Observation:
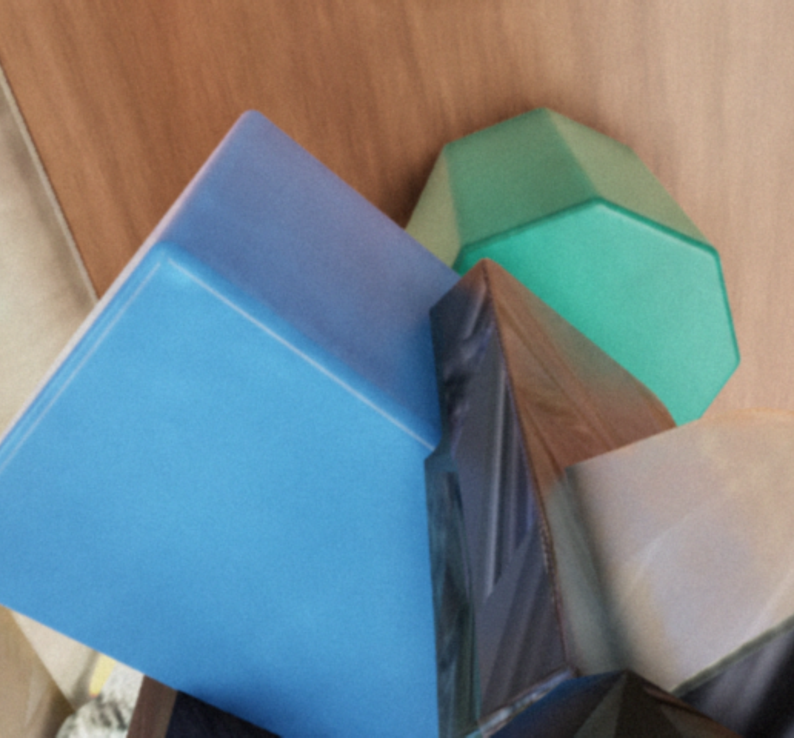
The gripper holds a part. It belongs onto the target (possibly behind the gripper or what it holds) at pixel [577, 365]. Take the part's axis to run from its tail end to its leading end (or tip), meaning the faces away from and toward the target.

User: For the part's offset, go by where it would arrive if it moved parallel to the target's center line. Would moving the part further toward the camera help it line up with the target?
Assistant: No
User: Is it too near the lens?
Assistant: Yes
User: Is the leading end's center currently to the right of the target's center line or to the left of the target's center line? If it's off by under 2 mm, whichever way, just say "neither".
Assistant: Left
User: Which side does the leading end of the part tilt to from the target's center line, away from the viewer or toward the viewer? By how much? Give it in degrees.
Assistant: 0°
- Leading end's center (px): [414, 416]
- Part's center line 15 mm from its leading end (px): [416, 519]
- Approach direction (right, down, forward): [-0.03, -0.52, 0.85]
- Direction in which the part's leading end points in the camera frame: [-0.02, -0.52, 0.85]
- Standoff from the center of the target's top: 16.0 mm
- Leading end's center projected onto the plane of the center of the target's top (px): [410, 337]
